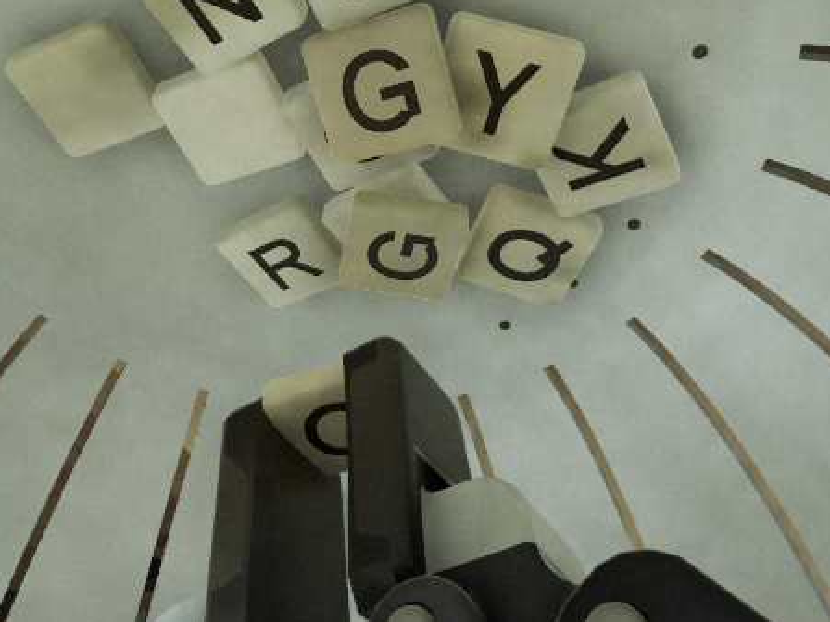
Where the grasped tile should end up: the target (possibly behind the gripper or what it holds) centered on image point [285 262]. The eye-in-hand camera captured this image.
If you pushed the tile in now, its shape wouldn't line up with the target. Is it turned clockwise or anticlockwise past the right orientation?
It's turned clockwise past it.
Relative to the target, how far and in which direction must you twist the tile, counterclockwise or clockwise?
Twist it 12° counterclockwise.
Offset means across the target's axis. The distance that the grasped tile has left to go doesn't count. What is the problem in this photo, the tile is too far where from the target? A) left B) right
B
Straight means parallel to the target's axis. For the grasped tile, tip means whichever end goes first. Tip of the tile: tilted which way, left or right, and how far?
5° to the left
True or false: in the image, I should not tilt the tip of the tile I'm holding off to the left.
True
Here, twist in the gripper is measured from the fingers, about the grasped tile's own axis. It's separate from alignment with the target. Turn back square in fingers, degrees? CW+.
-13°
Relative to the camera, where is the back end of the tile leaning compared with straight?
Toward the camera
